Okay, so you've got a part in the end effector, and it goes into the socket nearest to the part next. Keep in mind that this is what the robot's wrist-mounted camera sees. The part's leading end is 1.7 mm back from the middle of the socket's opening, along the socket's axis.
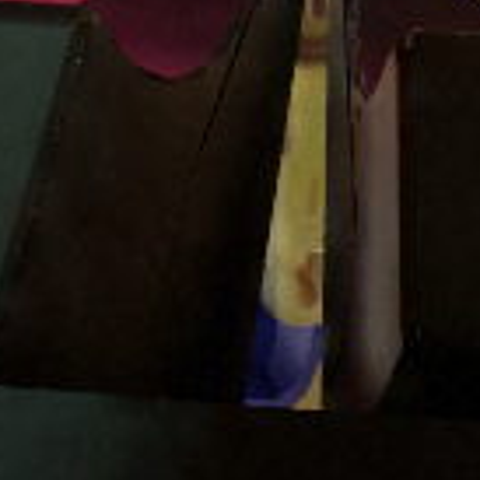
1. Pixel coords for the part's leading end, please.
[303, 282]
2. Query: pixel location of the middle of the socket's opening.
[245, 325]
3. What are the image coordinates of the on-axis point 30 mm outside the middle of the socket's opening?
[262, 228]
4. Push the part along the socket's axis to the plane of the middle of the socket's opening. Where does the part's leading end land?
[302, 287]
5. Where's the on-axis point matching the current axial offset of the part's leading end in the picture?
[246, 320]
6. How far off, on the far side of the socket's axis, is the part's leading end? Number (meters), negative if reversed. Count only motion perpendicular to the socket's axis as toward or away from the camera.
0.008
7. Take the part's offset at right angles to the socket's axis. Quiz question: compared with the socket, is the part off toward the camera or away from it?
Away from it
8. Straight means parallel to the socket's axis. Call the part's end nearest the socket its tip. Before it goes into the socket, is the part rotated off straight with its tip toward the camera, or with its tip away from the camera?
It's rotated with its tip toward the camera.
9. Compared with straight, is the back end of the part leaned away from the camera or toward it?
Away from the camera
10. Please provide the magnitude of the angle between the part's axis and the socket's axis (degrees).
7°
